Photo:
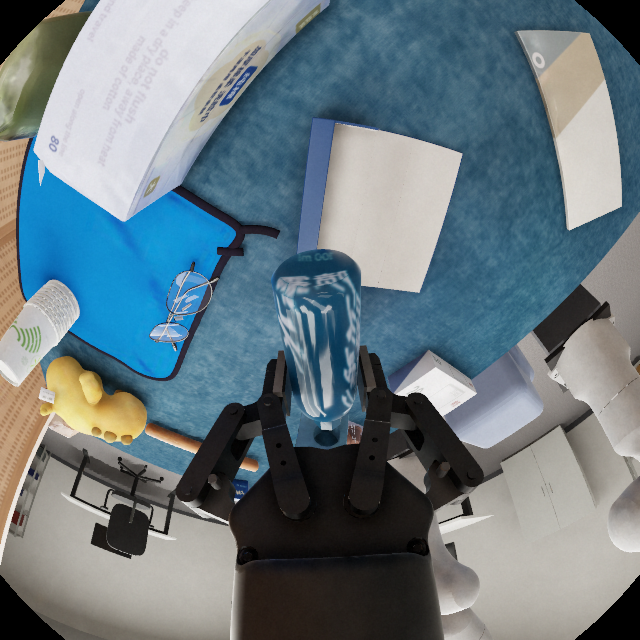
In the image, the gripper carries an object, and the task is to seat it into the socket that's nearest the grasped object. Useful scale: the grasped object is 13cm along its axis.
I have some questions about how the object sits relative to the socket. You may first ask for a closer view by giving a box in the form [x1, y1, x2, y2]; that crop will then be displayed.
[270, 310, 420, 460]
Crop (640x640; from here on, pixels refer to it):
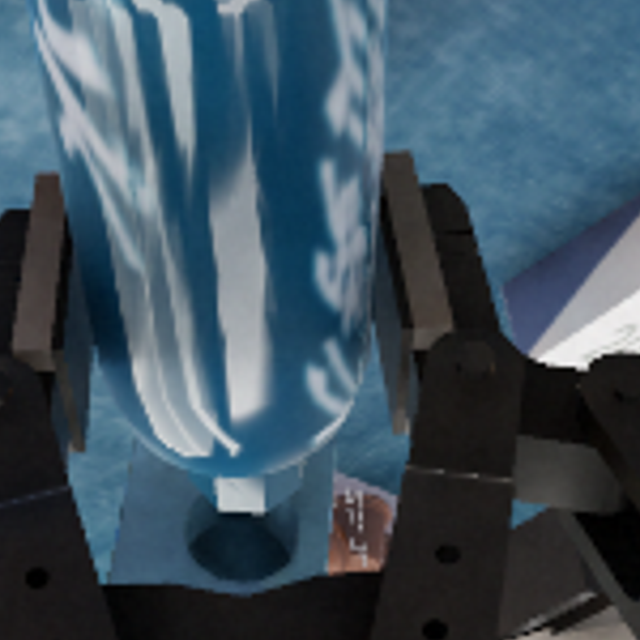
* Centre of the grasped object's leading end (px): (247, 464)
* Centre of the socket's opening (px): (242, 529)
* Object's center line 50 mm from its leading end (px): (234, 293)
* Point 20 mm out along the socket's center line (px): (250, 477)
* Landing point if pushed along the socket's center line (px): (240, 514)
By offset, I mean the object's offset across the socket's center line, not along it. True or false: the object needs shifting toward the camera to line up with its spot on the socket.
True
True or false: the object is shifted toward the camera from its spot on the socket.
False
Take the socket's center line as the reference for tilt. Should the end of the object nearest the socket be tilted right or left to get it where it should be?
left
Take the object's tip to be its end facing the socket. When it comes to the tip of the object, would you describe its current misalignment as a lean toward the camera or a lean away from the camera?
Away
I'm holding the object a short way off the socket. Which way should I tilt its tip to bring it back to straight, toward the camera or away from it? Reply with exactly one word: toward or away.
toward
